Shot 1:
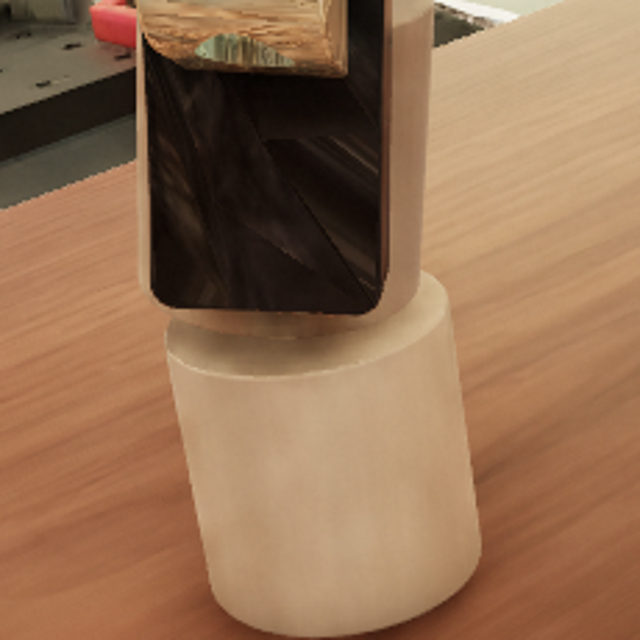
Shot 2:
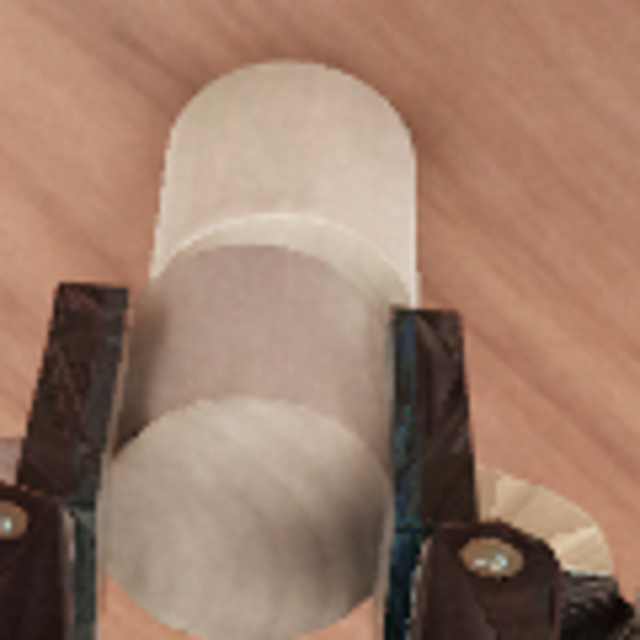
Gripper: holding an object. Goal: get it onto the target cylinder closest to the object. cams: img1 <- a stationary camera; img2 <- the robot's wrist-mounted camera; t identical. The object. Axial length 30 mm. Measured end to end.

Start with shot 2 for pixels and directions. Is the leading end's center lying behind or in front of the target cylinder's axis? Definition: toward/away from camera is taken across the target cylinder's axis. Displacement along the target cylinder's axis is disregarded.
behind
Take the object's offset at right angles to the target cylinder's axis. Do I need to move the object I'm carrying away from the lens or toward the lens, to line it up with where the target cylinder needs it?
I need to move it toward the lens.
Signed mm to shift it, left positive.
-2.8 mm
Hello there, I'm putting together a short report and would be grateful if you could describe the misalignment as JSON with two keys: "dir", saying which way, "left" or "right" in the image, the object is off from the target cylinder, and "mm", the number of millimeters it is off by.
{"dir": "left", "mm": 2.8}
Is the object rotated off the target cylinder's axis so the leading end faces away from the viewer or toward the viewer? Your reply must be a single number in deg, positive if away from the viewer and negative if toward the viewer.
10
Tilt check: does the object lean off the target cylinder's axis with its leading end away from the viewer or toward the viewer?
away
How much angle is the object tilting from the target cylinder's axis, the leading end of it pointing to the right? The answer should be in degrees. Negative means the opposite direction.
-1
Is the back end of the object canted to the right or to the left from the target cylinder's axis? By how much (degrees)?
1° right
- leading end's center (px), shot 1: [279, 278]
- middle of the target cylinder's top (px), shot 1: [305, 312]
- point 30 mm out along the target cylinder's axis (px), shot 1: [259, 23]
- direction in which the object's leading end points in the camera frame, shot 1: [-0.03, 0.92, 0.39]
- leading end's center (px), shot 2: [252, 360]
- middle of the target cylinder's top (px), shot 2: [281, 326]
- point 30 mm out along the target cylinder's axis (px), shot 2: [269, 530]
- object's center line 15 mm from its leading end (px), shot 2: [248, 439]
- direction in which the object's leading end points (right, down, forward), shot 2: [0.01, -0.53, 0.85]
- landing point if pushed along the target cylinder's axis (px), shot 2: [254, 343]
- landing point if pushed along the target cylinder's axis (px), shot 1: [283, 303]
